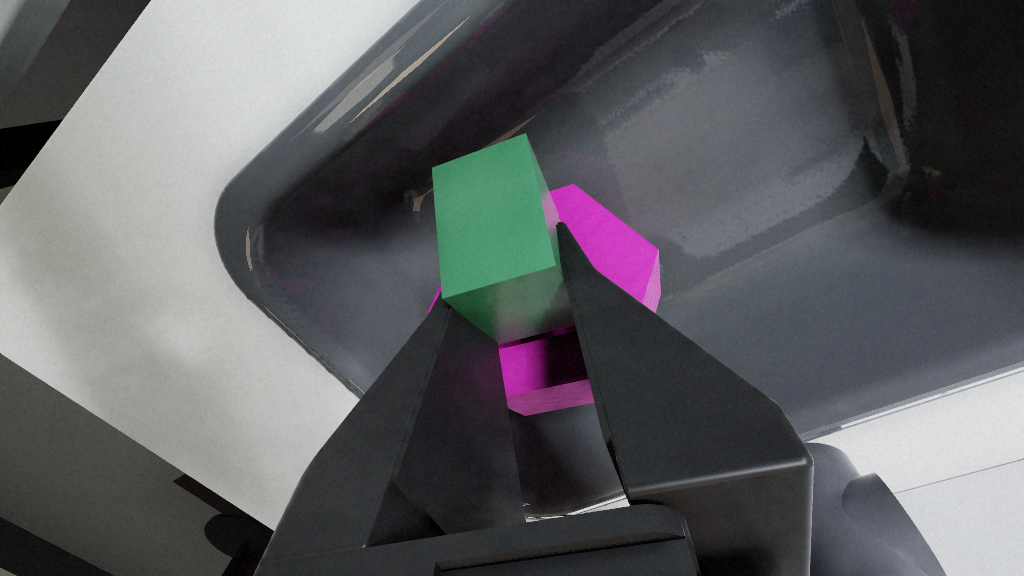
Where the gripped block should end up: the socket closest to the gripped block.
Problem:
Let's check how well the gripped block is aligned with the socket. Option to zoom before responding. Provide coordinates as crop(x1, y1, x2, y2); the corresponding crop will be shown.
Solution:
crop(410, 170, 630, 390)
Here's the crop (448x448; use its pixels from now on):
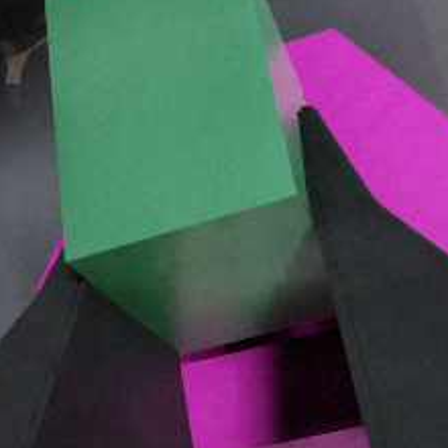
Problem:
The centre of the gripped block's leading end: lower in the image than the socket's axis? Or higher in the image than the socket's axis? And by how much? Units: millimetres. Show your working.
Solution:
Leading end at (243, 215), socket at (254, 228)
Gap along the axis ≈ 8.0 mm
Pushed straight in, it lands at (258, 237)
Its miss has a component of 9.1 px toward the bottom of the picture
Scale that way ≈ 5.67 px/mm
Offset = 9.1 / 5.67 = 1.6 mm
So: lower, 1.6 mm
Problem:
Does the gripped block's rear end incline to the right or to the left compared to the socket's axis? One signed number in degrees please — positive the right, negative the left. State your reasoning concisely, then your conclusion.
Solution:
Leading end at (243, 215)
30 mm back along its center line: (174, 111)
If it were straight, that would be at (172, 110)
The difference has a component of 2.0 px to the right
At about 7.89 px/mm, that's 2.0 / 7.89 = 0.3 mm
Its rear end leans asin(0.3 / 30) = 1° that way, so its leading end points to the left
So: +1
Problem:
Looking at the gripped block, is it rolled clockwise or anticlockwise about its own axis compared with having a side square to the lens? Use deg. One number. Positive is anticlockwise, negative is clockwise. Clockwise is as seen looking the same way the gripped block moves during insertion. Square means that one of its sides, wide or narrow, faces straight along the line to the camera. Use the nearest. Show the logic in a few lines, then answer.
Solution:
Across its leading end, its midline runs from (163, 239) to (327, 191)
Square to the camera, that would run from (172, 263) to (315, 167)
So it's rolled about 20° clockwise
So: -20
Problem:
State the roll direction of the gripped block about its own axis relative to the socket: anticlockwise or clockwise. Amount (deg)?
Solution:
anticlockwise, 1°
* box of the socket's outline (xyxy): [163, 105, 361, 363]
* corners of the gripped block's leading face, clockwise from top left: (149, 136), (301, 87), (356, 310), (179, 356)
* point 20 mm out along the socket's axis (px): (214, 169)
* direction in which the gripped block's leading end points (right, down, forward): [0.32, 0.40, 0.86]
